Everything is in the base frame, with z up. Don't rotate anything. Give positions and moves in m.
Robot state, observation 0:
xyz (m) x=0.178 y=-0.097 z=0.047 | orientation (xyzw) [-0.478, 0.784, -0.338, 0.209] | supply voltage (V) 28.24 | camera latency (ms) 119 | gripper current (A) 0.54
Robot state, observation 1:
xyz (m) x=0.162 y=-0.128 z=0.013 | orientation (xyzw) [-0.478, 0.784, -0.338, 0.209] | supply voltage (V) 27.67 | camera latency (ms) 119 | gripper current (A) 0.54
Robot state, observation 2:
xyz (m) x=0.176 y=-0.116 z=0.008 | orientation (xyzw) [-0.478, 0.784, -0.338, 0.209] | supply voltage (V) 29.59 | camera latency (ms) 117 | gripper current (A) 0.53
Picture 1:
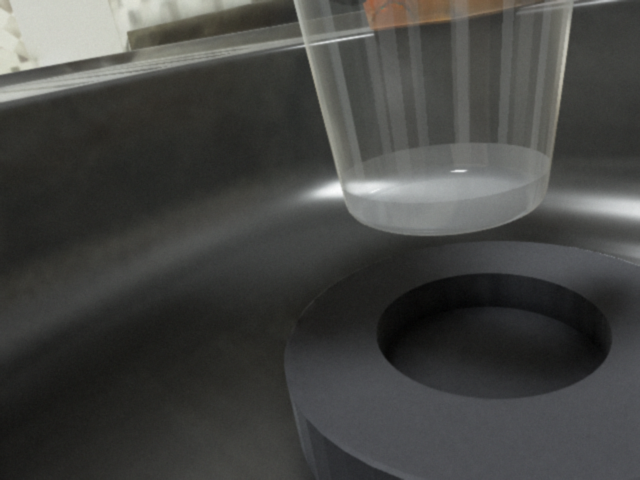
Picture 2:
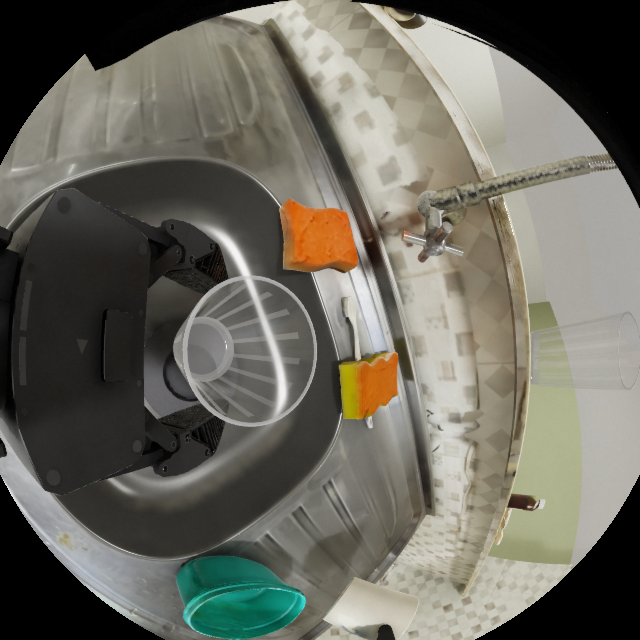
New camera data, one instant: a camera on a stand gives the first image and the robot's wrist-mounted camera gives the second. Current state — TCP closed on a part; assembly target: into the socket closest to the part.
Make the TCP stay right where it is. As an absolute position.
x=0.176 y=-0.116 z=0.008
